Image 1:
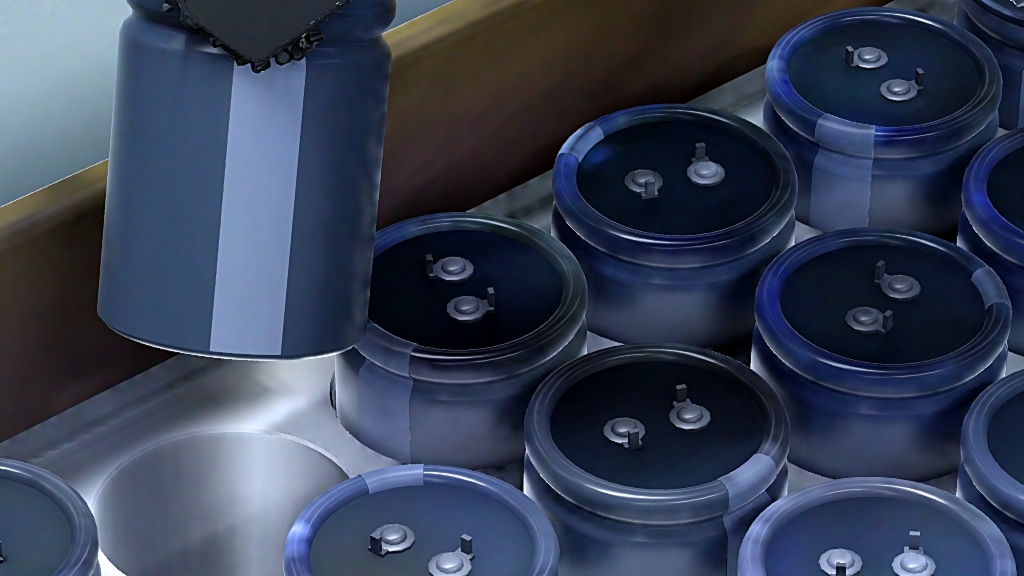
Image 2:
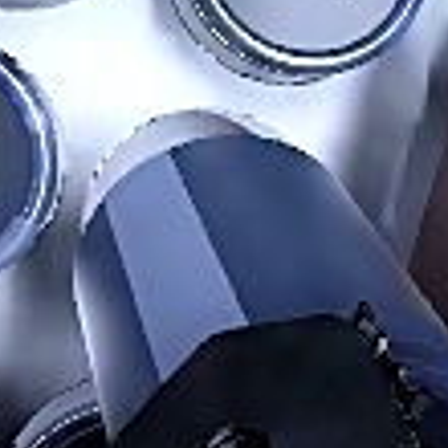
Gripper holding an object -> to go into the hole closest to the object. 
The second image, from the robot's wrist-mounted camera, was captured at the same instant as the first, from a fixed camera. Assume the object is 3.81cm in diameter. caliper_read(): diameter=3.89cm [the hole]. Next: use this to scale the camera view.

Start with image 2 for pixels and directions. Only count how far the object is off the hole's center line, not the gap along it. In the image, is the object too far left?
Yes

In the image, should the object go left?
No

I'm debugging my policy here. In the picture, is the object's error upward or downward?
Downward

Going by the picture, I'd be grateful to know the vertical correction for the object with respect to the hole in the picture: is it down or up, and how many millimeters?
Up, 1 mm

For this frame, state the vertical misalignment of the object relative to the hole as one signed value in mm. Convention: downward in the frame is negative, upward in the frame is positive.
-1 mm

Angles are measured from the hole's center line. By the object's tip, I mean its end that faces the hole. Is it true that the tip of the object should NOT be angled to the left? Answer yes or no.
yes

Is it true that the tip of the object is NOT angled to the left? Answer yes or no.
no

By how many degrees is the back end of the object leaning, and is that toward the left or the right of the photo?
7°, toward the right.

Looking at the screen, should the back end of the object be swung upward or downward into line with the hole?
upward

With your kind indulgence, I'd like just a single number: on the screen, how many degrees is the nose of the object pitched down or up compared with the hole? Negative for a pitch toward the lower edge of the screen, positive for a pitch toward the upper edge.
+23°

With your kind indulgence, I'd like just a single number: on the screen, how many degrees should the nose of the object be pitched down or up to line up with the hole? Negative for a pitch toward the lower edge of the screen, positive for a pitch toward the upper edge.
-23°
